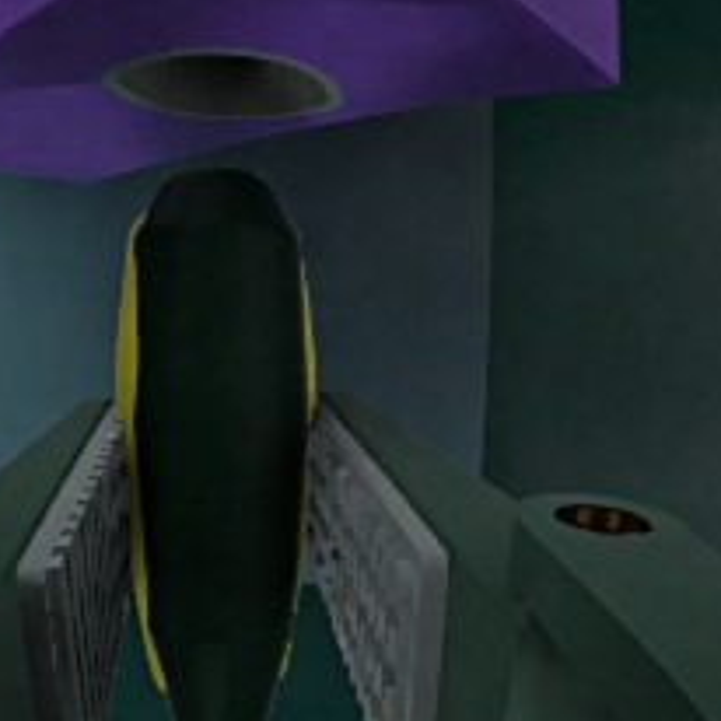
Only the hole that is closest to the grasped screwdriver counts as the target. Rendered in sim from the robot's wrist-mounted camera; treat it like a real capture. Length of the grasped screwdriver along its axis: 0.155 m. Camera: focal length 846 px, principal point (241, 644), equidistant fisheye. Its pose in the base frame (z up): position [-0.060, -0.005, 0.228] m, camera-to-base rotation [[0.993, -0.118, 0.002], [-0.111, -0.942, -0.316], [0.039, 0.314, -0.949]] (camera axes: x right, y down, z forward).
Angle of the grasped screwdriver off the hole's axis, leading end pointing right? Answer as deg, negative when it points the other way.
-3
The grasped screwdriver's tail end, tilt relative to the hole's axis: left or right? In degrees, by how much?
right, 3°
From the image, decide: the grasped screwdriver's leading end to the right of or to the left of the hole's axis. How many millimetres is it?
left, 0.5 mm
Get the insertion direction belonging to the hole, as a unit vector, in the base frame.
[0.17, 0.99, 0.00]
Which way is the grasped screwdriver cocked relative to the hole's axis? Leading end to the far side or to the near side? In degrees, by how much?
far side, 4°
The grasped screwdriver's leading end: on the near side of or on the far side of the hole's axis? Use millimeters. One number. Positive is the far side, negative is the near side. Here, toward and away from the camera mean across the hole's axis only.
0.6
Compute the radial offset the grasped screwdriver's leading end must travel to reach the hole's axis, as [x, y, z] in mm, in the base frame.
[0.5, -0.1, 0.6]
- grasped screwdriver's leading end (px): (215, 172)
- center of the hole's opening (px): (224, 88)
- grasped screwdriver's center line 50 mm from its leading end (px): (216, 531)
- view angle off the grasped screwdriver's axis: 73°
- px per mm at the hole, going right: 7.4
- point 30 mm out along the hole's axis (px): (211, 294)
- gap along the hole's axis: 12.5 mm
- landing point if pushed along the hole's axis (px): (221, 89)
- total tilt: 5°
